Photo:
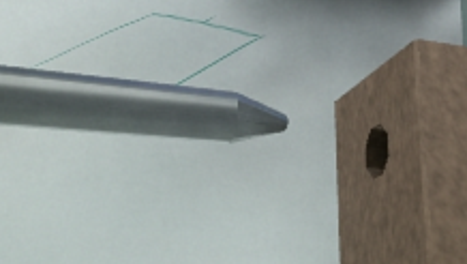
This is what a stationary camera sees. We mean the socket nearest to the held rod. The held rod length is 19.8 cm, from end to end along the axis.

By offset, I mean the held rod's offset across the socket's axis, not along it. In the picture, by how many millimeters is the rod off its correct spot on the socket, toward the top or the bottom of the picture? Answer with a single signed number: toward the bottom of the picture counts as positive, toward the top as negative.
-2.8 mm
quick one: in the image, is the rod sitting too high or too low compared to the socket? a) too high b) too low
a
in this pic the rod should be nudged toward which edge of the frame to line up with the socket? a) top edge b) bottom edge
b
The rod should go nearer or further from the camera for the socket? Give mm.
Nearer, 1.9 mm.
